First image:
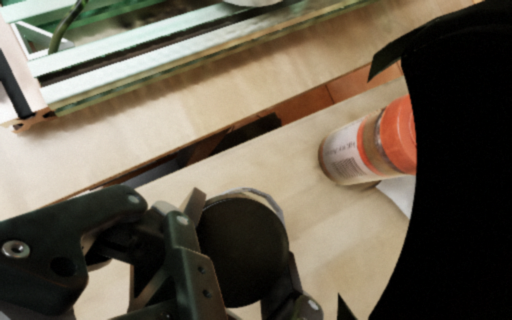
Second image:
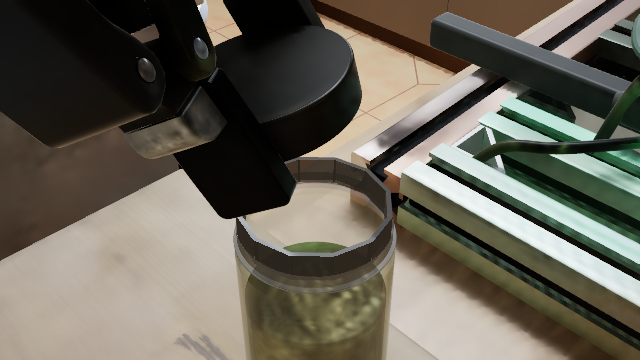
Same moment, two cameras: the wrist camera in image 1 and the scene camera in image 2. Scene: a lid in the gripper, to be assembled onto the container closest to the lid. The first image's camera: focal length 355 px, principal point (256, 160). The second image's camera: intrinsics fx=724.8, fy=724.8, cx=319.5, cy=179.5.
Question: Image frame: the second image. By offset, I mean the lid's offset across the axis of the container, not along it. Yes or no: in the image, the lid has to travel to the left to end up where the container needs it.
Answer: No
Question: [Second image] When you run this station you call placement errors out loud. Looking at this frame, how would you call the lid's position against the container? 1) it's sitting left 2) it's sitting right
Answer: 1
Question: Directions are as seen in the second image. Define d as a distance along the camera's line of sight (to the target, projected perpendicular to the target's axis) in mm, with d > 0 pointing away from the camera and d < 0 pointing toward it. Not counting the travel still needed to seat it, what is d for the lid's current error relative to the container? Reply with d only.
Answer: 11.8
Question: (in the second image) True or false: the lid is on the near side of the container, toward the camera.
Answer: False
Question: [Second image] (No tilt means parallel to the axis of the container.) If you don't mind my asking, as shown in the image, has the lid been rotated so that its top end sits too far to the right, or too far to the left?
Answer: Its top end sits 12° too far to the left.
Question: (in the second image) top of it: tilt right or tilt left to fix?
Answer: right
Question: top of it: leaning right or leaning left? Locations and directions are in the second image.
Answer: left
